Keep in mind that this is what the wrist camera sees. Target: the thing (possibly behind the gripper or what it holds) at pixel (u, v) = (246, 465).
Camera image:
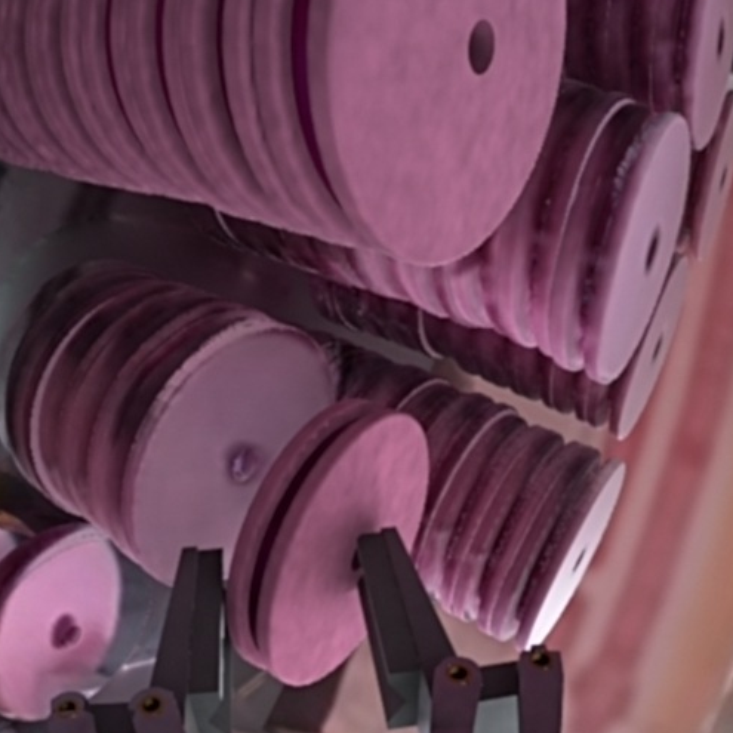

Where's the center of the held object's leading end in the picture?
(317, 535)
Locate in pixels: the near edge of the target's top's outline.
(162, 412)
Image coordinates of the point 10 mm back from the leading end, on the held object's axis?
(344, 547)
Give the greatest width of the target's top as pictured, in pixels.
287
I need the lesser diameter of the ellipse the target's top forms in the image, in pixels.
168
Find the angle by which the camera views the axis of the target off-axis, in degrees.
55.4
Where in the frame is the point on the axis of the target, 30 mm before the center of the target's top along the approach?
(322, 508)
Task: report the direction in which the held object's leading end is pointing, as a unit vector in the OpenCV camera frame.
[-0.82, -0.33, 0.47]
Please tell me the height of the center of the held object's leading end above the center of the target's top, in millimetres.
25
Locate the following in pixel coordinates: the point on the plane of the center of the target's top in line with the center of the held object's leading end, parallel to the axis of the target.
(259, 500)
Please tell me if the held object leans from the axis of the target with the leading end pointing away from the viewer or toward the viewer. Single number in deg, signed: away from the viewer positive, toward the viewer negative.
-0.8
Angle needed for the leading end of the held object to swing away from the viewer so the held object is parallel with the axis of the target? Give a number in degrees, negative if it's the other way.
0.8
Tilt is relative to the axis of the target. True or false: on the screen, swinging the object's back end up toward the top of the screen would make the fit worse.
True
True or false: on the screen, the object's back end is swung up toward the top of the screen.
True
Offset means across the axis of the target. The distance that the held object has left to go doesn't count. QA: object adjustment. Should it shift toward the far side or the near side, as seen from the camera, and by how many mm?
Near side, 17 mm
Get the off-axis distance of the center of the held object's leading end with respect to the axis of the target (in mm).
18
